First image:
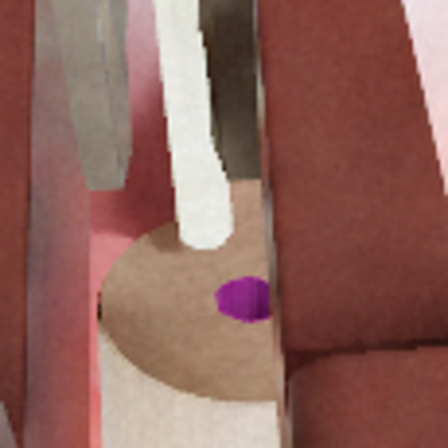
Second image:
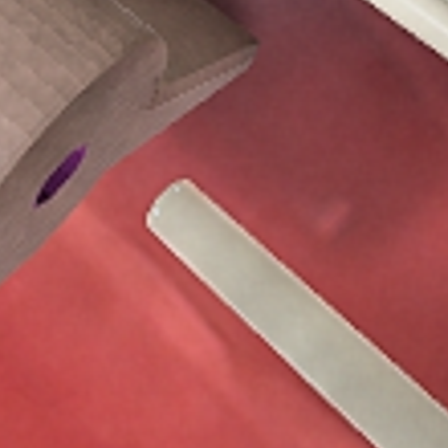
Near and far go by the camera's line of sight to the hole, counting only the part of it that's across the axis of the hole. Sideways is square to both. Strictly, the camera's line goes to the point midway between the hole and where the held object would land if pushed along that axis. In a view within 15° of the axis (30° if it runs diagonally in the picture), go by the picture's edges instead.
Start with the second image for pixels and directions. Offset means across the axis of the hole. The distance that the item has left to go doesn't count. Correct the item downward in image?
Yes
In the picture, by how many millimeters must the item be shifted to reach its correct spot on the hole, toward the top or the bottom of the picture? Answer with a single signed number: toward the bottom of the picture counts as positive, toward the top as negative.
+4.1 mm
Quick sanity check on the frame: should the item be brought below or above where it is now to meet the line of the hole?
Below
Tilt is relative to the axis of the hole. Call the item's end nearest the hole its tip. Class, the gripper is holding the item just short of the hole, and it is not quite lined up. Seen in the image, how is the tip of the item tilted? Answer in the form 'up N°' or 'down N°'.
up 2.8°
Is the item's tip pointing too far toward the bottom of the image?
No
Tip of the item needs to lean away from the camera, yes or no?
No
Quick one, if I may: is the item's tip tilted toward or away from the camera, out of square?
Away
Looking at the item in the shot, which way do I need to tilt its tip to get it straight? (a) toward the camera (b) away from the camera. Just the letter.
a
